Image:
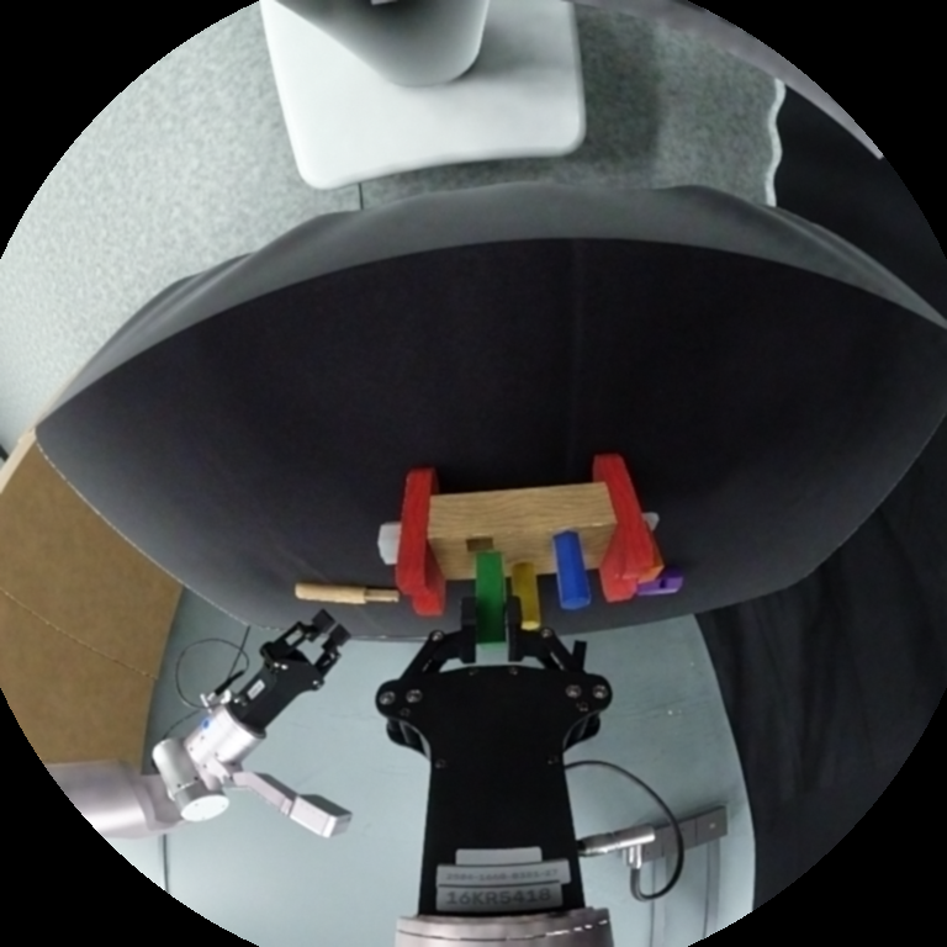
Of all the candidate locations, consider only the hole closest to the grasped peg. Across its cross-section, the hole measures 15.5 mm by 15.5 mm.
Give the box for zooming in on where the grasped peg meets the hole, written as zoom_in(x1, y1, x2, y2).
zoom_in(440, 510, 580, 650)
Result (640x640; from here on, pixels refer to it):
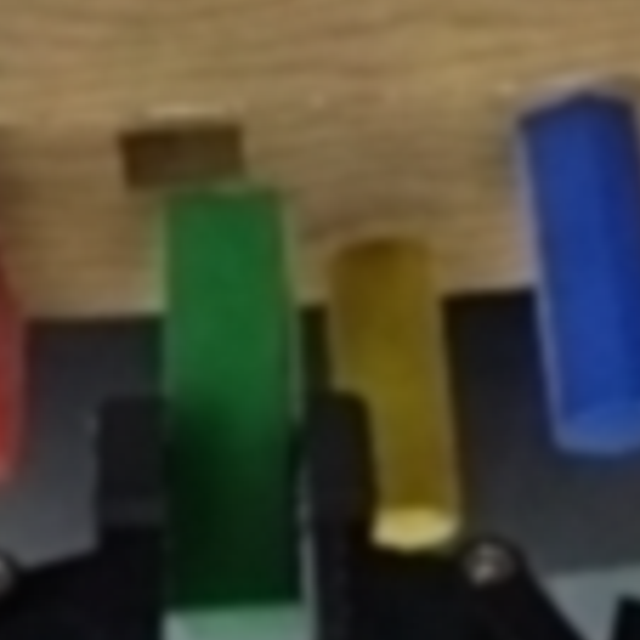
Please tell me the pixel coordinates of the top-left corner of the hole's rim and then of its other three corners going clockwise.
(114, 133), (241, 125), (249, 186), (130, 193)
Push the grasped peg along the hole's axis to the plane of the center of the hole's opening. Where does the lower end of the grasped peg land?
(228, 185)
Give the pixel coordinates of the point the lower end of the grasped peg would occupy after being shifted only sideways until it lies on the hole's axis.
(184, 190)
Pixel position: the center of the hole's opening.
(183, 160)
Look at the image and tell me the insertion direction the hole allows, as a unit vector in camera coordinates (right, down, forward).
[0.00, -0.75, 0.66]
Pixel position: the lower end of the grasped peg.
(229, 214)
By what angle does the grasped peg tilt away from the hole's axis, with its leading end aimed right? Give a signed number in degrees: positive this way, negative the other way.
-0.1
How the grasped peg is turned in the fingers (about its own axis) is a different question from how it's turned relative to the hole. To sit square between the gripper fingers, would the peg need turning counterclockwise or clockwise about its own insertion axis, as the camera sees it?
Clockwise
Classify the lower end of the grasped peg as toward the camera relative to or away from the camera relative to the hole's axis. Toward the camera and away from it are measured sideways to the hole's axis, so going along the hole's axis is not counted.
Away
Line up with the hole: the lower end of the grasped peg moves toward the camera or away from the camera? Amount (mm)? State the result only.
Toward, 6.7 mm
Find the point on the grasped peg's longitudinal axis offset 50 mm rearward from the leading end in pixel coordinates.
(241, 593)
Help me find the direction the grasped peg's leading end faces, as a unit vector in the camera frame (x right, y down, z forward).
[-0.01, -0.76, 0.65]
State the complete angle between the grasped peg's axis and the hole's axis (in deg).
0.8°
